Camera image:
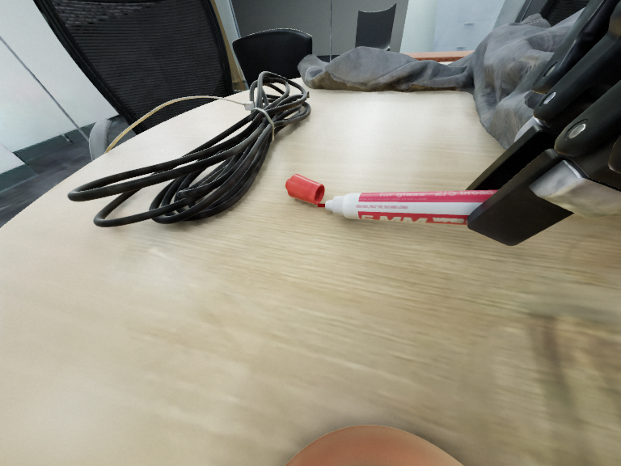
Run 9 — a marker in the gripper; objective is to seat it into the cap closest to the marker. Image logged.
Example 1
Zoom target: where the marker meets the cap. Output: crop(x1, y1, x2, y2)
crop(290, 160, 390, 260)
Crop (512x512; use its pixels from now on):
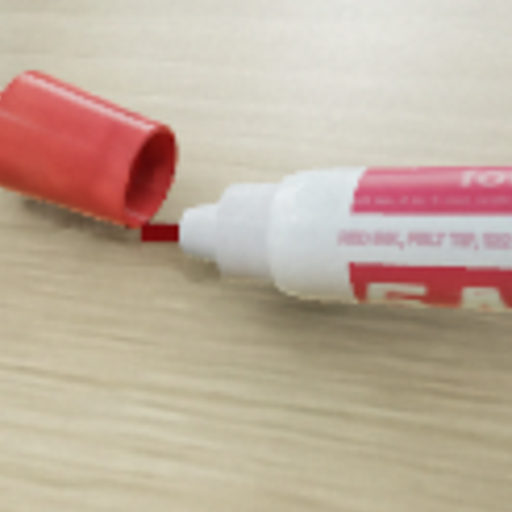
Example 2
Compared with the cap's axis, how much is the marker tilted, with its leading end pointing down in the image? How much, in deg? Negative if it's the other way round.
18
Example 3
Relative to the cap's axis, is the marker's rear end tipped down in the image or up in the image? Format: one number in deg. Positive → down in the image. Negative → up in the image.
-18
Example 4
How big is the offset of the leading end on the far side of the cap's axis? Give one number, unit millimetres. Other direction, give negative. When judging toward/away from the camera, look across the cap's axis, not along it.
-3.3
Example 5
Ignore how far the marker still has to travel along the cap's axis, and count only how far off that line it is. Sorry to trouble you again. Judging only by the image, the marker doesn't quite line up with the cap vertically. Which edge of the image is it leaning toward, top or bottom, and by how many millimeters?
Bottom, 7.2 mm
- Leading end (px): [144, 232]
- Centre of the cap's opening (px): [150, 178]
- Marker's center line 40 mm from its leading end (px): [442, 237]
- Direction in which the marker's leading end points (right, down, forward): [-0.87, -0.09, 0.49]
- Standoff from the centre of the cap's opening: 3.7 mm
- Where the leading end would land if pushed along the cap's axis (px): [122, 223]
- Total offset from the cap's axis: 8.0 mm
